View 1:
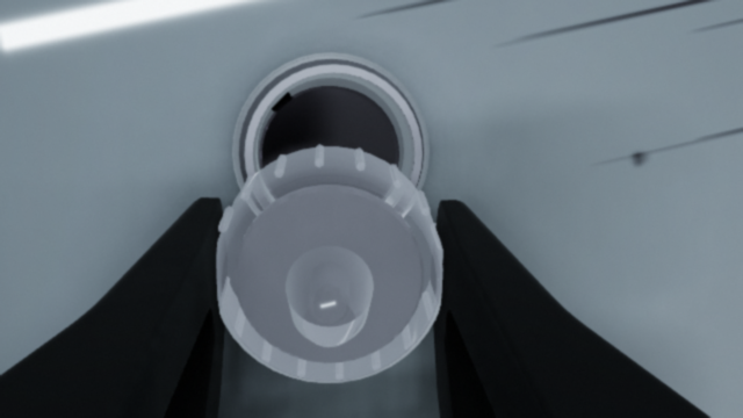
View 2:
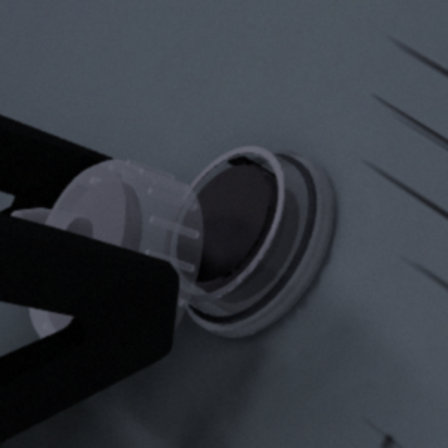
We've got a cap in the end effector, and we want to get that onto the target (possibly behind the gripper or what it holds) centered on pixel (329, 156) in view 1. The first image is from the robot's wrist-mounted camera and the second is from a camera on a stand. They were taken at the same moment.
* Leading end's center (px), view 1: (329, 250)
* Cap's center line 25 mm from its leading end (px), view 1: (329, 329)
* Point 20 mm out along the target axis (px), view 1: (339, 165)
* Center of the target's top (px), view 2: (220, 221)
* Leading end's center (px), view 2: (147, 277)
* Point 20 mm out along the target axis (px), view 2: (122, 164)
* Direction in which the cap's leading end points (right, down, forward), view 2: [0.84, 0.32, 0.43]
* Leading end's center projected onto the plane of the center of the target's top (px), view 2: (165, 287)
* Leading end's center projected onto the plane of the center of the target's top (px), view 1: (328, 246)

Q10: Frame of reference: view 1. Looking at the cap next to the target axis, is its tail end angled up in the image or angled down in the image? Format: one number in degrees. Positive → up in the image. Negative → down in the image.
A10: -11

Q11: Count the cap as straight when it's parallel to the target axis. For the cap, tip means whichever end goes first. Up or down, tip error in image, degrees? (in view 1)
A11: Up 11°

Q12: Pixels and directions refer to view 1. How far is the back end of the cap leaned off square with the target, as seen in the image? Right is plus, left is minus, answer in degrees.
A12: -3°

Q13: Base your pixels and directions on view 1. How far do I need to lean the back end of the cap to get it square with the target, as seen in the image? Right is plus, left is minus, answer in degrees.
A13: 3°

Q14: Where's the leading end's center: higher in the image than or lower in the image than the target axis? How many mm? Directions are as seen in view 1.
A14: Lower, 13 mm

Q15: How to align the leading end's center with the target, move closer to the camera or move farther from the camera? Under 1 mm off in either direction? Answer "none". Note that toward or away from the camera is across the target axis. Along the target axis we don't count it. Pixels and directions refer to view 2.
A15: Closer

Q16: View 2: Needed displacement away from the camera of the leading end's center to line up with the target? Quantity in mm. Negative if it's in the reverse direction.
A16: -4
